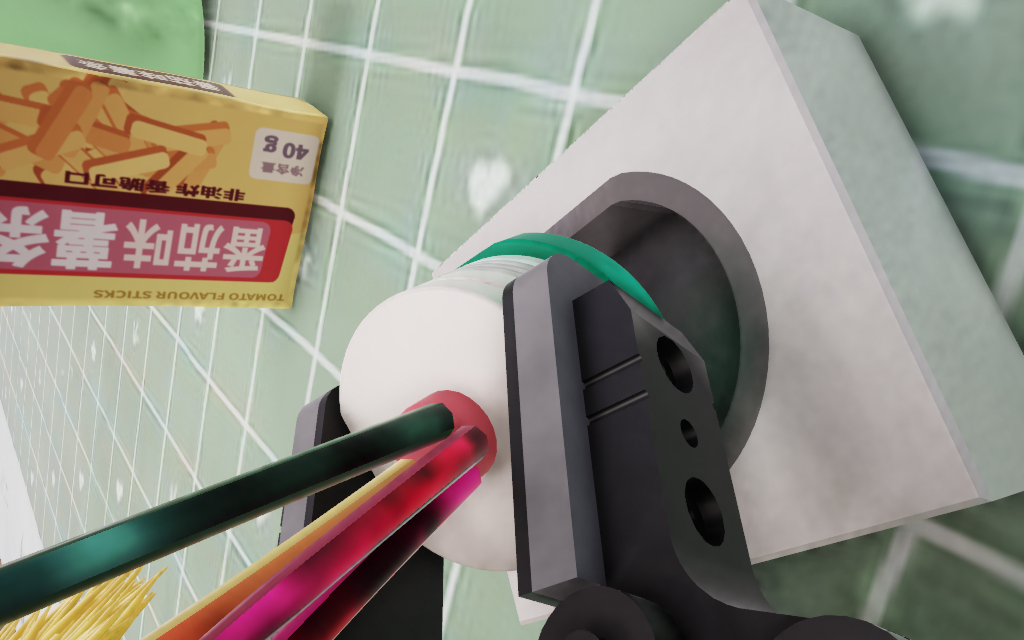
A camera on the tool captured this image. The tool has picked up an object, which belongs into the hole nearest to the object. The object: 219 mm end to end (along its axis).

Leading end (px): [547, 369]
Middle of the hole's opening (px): [618, 343]
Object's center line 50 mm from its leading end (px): [315, 534]
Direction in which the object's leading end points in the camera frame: [0.49, -0.27, 0.83]
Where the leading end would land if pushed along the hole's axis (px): [589, 368]
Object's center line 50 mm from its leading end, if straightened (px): [209, 381]
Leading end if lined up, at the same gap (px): [577, 343]
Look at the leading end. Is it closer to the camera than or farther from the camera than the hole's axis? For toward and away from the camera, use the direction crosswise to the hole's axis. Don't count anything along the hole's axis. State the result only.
Farther
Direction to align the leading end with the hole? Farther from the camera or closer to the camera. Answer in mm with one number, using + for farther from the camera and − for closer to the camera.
-6.5
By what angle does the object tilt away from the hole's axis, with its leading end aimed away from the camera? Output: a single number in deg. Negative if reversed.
19
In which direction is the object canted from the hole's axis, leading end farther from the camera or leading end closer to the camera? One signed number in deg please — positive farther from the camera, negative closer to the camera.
19
